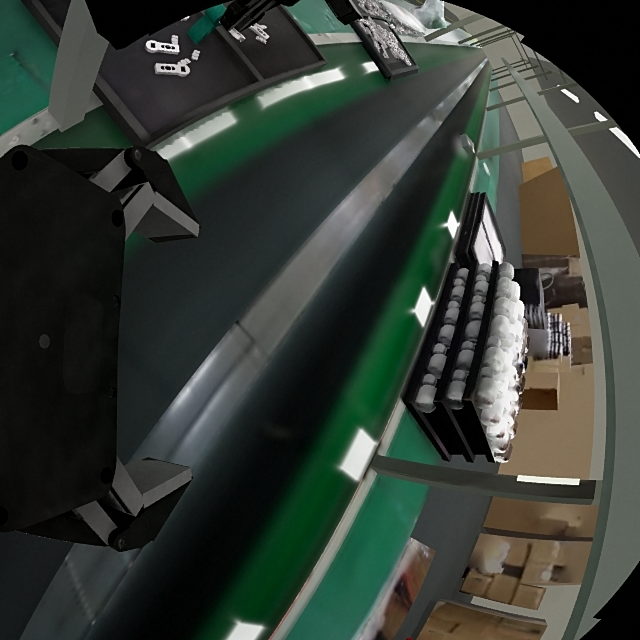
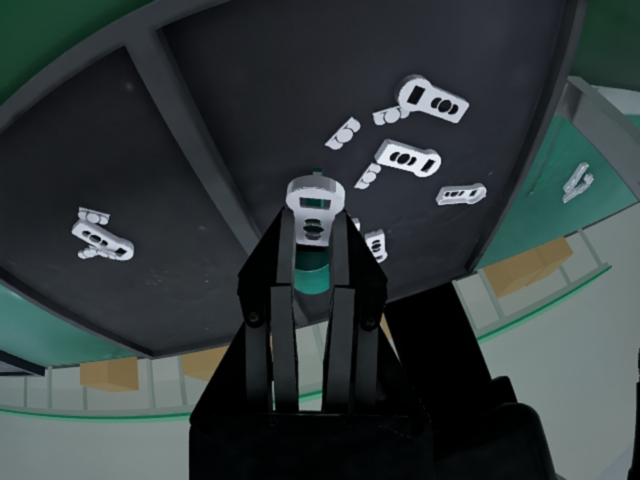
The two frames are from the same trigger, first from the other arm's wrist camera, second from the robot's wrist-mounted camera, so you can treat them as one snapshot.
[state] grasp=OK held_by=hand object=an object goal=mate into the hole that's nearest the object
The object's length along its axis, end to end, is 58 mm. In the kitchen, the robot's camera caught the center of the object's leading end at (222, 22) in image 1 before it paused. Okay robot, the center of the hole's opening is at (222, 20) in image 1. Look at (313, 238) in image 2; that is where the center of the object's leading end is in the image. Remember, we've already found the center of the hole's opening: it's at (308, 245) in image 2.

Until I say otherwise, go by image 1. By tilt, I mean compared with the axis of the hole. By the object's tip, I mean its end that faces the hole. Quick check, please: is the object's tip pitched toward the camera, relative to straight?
No
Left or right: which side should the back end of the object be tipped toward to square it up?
Left
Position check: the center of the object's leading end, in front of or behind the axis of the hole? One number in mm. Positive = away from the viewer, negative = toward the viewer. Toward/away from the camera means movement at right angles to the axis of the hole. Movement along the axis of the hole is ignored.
-1.9
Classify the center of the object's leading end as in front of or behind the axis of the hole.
in front
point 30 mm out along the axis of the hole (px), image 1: (231, 31)
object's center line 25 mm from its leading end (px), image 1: (230, 29)
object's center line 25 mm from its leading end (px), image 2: (314, 218)
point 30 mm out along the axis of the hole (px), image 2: (304, 212)
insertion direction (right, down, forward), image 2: [0.05, 0.54, 0.84]
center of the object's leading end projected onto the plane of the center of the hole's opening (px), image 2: (313, 242)
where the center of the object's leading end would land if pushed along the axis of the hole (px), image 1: (221, 20)
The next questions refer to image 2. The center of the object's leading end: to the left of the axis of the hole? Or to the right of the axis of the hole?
right
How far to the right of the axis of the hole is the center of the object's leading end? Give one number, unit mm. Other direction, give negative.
+2.9
